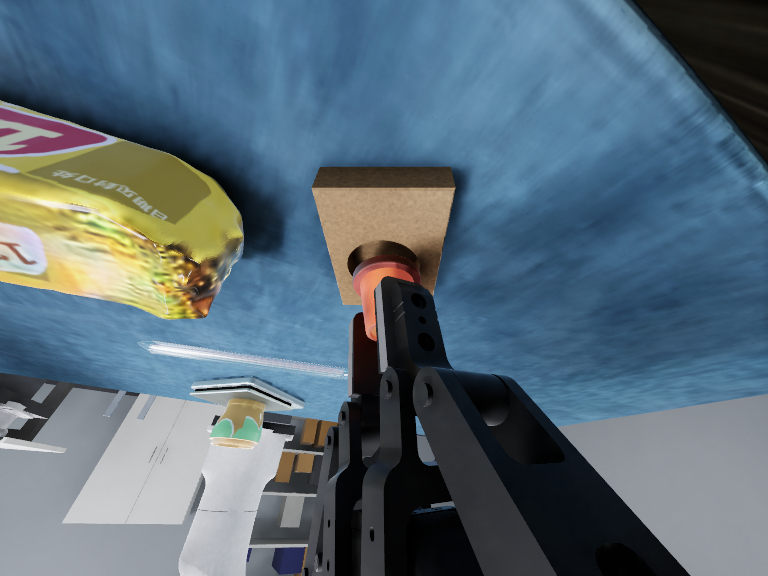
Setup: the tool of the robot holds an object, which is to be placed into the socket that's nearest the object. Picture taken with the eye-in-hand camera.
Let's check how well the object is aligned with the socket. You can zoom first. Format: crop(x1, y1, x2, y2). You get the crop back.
crop(320, 190, 470, 340)
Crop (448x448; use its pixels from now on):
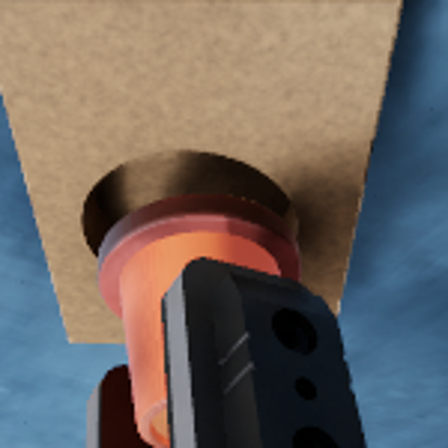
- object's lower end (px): [198, 261]
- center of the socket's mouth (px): [189, 232]
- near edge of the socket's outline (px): [193, 150]
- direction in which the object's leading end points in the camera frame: [-0.04, -0.80, 0.60]
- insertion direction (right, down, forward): [0.05, -0.79, 0.61]
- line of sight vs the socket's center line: 48°
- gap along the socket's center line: 4 mm
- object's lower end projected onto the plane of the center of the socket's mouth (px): [199, 245]

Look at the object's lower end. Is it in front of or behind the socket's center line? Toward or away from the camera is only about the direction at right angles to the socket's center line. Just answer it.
behind

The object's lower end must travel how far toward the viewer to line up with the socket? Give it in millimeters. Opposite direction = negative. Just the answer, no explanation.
3

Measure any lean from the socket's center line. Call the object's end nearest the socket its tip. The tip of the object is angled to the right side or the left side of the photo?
It is angled to the left side.
